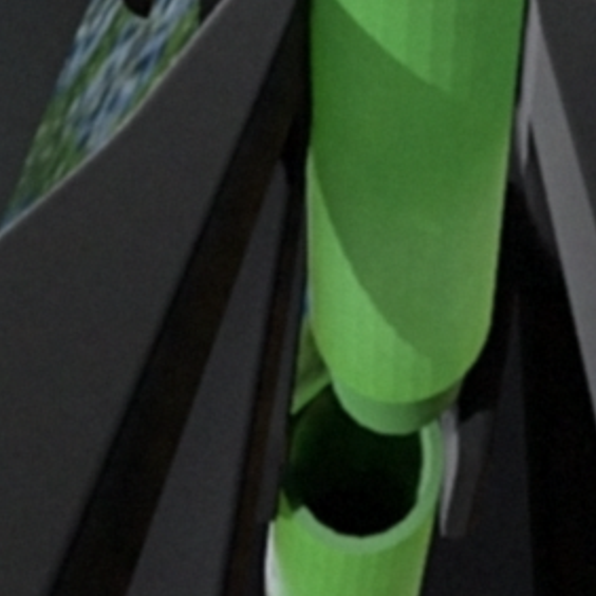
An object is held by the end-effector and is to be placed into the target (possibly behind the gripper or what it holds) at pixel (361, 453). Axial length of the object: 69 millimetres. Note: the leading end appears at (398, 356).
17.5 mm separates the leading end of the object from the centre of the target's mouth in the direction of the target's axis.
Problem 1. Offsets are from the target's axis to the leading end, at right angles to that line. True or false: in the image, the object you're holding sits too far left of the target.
False
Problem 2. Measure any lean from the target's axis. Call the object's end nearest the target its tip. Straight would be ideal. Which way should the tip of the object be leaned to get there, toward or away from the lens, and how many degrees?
Toward the lens, 3.9°
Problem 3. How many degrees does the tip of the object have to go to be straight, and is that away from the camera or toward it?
3.9°, toward the camera
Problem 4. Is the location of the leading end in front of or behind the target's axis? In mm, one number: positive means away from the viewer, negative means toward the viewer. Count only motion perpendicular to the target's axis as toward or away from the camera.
0
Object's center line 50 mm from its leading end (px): (412, 37)
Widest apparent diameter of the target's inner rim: 160 px
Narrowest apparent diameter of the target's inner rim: 139 px
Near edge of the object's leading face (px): (386, 434)
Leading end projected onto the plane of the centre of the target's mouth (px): (382, 452)
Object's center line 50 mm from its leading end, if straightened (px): (457, 12)
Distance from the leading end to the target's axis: 2 mm
